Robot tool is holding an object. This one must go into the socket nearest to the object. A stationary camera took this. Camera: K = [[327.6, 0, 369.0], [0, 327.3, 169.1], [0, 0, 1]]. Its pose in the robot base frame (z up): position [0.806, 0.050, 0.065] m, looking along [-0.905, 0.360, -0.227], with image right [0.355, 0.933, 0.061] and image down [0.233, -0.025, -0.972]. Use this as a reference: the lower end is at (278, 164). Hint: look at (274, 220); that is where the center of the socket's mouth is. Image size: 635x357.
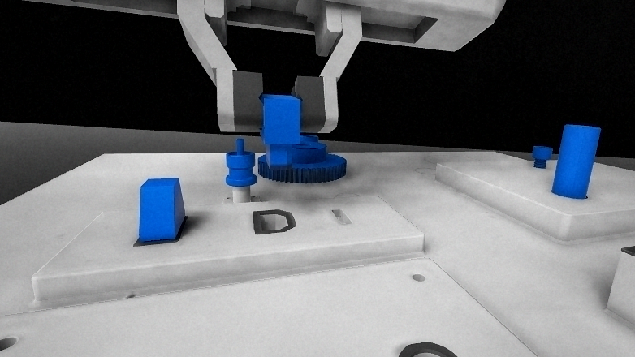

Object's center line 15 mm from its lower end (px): (278, 126)
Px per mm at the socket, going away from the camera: 1.0
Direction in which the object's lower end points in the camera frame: [-0.07, 0.96, 0.27]
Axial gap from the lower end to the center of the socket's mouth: 2.16 cm
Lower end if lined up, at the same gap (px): (273, 167)
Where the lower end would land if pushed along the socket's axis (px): (278, 216)

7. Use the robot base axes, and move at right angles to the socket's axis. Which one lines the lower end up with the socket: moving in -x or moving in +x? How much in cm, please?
+x, 0.41 cm

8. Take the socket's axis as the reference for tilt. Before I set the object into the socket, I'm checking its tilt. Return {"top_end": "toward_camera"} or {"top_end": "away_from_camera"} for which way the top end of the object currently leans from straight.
{"top_end": "toward_camera"}

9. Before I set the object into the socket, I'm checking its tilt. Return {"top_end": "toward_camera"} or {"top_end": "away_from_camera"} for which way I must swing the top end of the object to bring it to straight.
{"top_end": "away_from_camera"}

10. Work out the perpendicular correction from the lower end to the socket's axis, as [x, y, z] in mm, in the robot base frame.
[4.1, -2.3, 0.0]

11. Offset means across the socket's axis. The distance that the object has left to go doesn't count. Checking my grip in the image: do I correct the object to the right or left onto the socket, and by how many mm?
Left, 1.9 mm

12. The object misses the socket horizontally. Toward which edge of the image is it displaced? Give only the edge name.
right

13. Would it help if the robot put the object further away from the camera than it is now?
No

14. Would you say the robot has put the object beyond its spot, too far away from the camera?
Yes

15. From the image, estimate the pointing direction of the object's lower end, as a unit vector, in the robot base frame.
[-0.04, 0.00, -1.00]

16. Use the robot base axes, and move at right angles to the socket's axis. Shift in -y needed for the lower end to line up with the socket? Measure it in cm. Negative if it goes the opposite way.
+0.23

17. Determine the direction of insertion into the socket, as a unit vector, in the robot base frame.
[0.00, 0.00, -1.00]
